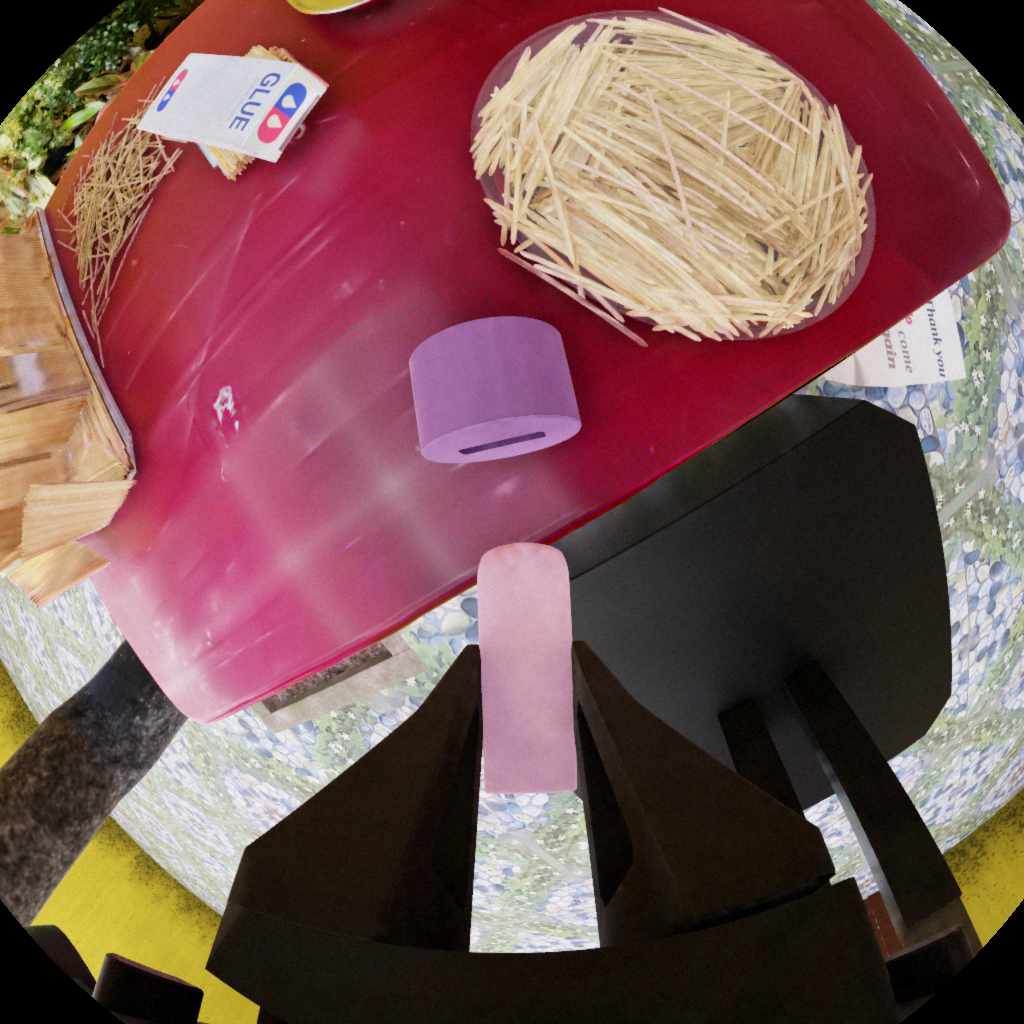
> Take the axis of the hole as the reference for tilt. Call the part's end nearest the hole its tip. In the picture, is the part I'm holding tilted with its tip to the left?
No

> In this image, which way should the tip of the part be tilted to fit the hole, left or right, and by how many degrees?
Left, 7.8 degrees

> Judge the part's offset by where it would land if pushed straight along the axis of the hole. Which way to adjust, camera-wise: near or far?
Far.

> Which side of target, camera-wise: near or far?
Near.

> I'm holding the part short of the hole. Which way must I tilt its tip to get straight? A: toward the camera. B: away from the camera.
A
